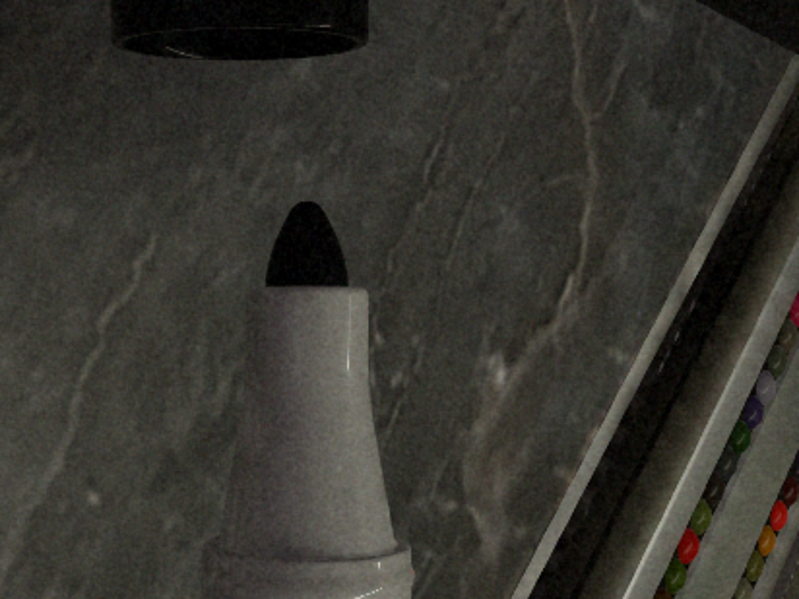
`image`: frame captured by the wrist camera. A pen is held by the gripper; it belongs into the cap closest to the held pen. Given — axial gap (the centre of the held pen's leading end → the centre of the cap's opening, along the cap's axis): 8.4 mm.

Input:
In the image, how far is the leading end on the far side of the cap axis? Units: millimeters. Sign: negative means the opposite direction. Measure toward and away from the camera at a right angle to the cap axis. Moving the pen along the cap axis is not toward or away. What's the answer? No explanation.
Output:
0
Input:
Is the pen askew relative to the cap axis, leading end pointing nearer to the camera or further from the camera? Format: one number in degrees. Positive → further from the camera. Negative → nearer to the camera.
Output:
+4.2
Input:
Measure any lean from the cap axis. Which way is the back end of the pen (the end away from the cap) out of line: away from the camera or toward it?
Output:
Toward it
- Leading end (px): (306, 200)
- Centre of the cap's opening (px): (239, 45)
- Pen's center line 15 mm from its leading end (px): (306, 468)
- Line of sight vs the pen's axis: 84.9°
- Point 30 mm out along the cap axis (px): (241, 576)
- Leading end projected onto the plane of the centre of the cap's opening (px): (307, 45)
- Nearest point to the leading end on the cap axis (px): (240, 200)
